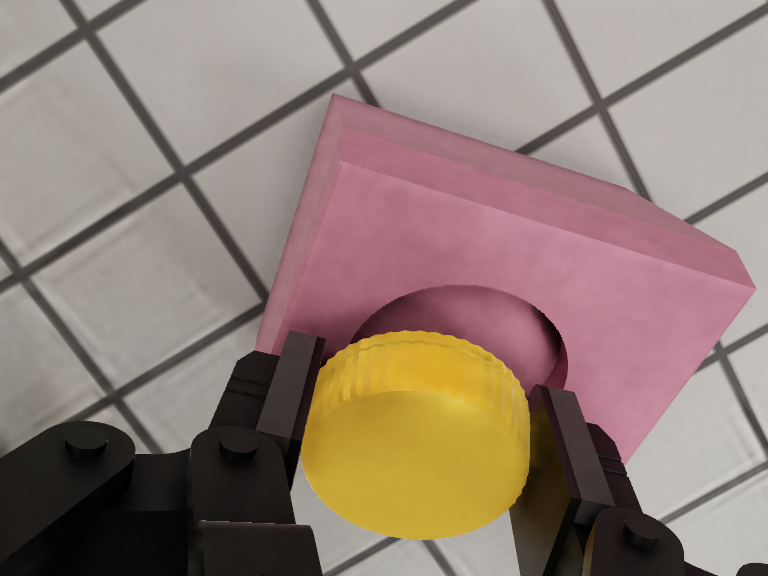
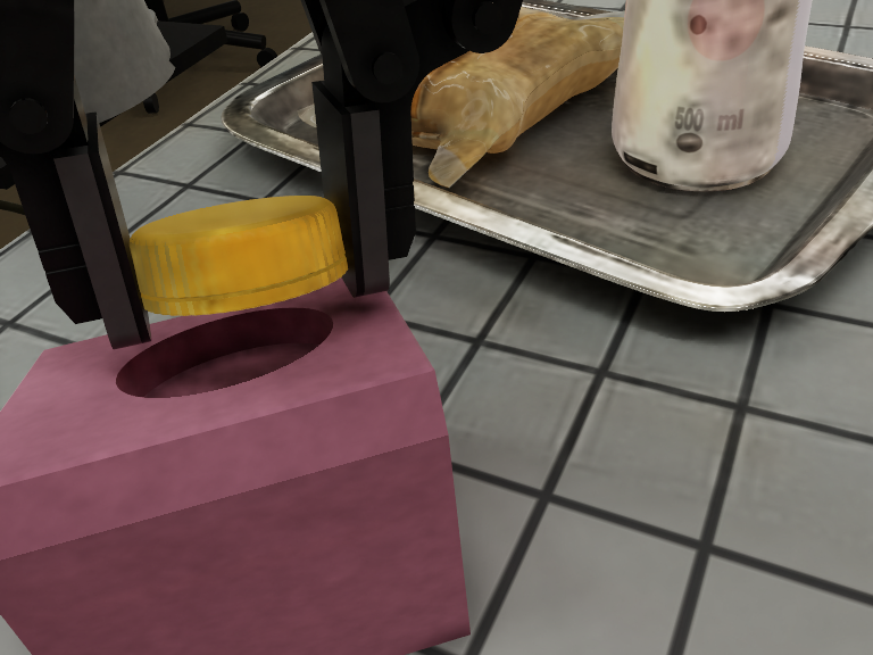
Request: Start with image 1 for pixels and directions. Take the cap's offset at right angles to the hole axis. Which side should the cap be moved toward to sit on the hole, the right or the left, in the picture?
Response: right
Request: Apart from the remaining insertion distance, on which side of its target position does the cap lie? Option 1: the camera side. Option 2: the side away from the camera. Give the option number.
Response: 1
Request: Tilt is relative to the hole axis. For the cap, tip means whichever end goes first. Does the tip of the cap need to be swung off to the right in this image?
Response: No.
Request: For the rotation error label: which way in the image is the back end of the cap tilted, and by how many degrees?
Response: Left, 4°
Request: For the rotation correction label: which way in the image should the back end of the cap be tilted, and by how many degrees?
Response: Right, 4°
